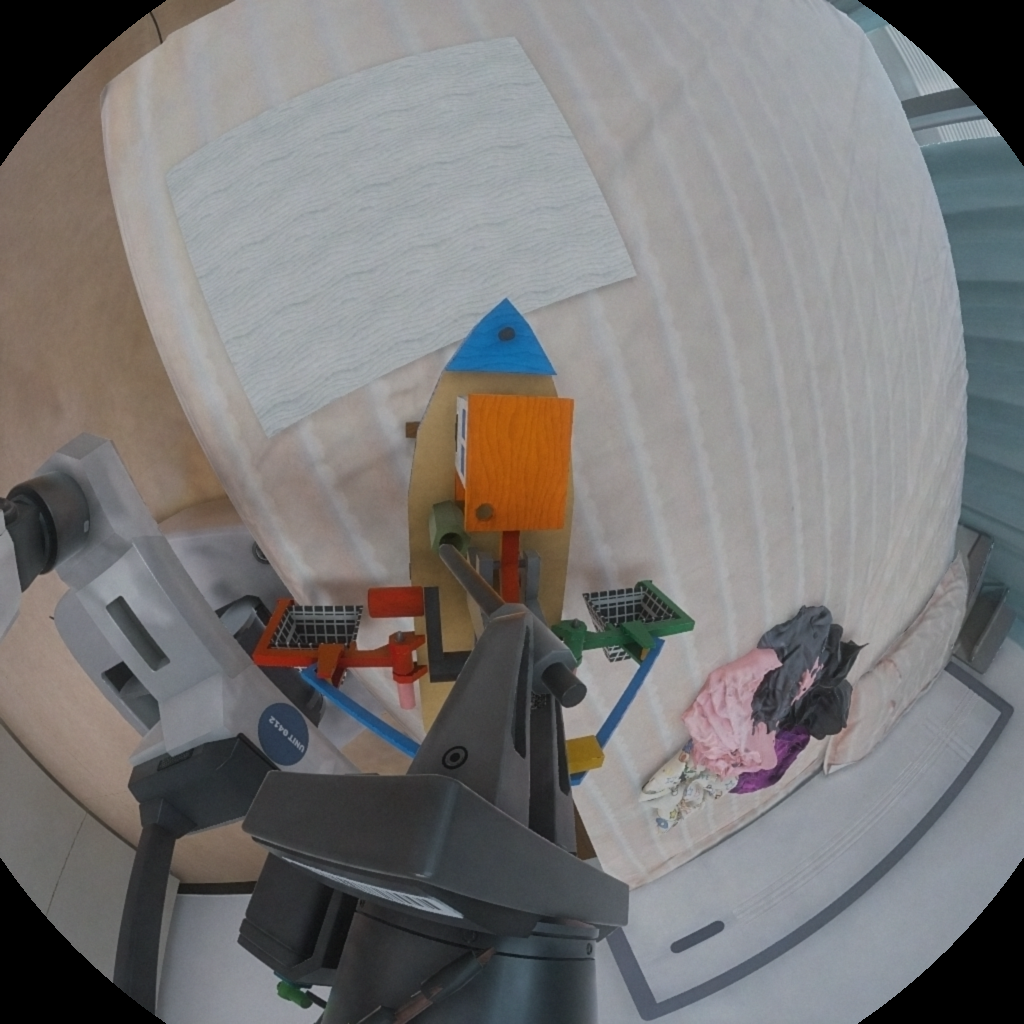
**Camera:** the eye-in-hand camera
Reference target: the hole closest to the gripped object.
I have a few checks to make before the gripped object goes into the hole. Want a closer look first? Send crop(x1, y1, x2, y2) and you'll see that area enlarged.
crop(400, 500, 500, 600)
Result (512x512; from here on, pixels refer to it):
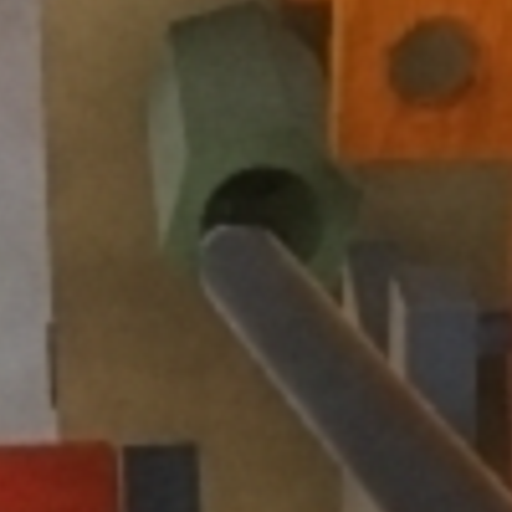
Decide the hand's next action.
Swing the gripped object's rear end 13° to the left, pivoting on its leading end. Move the gripped object 4.7 mm to the right and 5.2 mm further from the camera. Then slide it straight in.
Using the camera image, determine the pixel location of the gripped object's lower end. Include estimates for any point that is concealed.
(222, 243)
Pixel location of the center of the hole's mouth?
(263, 224)
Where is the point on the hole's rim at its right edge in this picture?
(324, 212)
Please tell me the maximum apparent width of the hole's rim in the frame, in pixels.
125 px
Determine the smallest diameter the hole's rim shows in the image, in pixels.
115 px
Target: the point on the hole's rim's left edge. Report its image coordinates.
(201, 236)
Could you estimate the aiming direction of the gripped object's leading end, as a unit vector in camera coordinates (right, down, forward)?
[-0.43, -0.27, 0.86]
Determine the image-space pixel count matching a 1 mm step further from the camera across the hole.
8.3
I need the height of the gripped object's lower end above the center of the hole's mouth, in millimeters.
14.9 mm
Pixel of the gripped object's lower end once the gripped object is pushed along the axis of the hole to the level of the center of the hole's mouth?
(213, 190)
